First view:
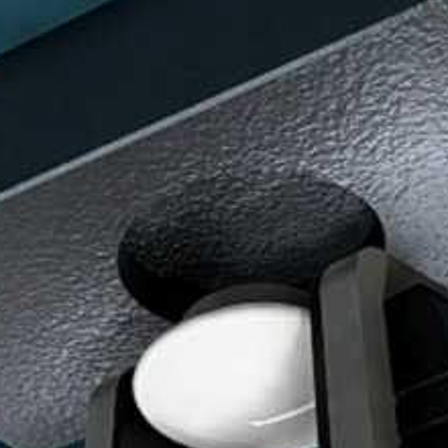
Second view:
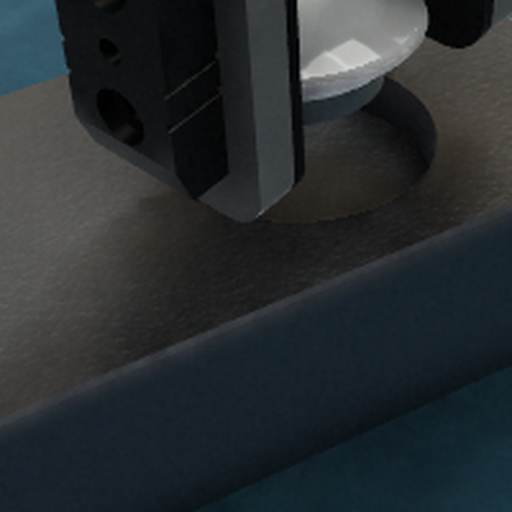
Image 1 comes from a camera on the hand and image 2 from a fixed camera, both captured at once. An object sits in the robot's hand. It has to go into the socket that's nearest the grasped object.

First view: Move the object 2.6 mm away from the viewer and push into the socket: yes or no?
No. That move goes the wrong way. Tilt the object's rear end 3° to the right and 3° away from the viewer, pivoting on its leading end. Move the object 2.6 mm toward the viewer. Then guide it straight in.

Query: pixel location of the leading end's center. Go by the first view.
[259, 334]

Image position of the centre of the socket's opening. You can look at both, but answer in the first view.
[253, 258]

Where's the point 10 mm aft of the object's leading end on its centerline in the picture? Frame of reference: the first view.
[260, 408]

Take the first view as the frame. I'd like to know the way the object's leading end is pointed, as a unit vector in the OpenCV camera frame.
[-0.06, -0.66, 0.75]

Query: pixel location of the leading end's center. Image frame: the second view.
[294, 79]

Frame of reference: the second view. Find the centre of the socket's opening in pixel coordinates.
[290, 133]

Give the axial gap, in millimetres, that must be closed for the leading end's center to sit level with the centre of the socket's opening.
9.1 mm

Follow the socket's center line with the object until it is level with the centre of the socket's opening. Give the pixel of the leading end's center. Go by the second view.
[293, 146]

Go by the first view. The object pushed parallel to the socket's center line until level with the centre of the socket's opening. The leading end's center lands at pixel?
[254, 271]

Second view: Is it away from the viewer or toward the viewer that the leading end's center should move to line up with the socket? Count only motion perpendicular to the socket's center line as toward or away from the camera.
Away

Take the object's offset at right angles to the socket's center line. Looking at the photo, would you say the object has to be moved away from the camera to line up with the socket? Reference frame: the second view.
Yes

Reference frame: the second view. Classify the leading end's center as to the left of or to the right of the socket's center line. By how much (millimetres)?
0.4 mm right

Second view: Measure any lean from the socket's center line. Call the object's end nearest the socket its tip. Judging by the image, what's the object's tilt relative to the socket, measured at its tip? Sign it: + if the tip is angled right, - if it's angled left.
4°

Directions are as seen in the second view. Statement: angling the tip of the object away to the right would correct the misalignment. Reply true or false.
false
